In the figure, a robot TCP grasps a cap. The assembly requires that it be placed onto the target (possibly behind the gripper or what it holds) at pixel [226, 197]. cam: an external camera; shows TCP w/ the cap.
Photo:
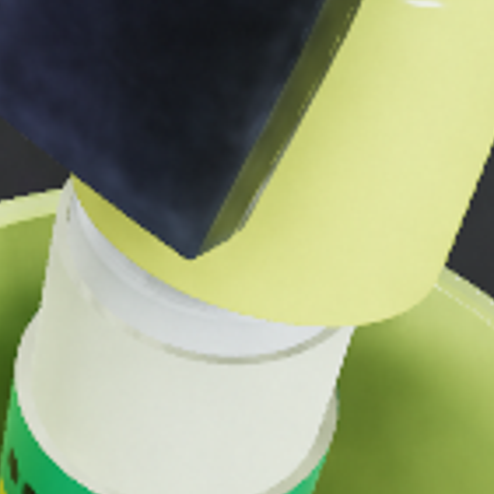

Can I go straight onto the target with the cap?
Not yet. Tilt the cap's rear end 3° left and 14° towards the camera, pivoting on its lower end. Move the cap 2.7 mm left and 4.8 mm away from the camera. Then guide it straight on.
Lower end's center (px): x=259, y=205
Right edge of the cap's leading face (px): x=441, y=263
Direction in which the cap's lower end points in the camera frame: [-0.31, 0.79, 0.52]
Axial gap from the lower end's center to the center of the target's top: 5.1 mm
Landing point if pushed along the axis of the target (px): x=247, y=247
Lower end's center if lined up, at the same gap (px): x=236, y=155
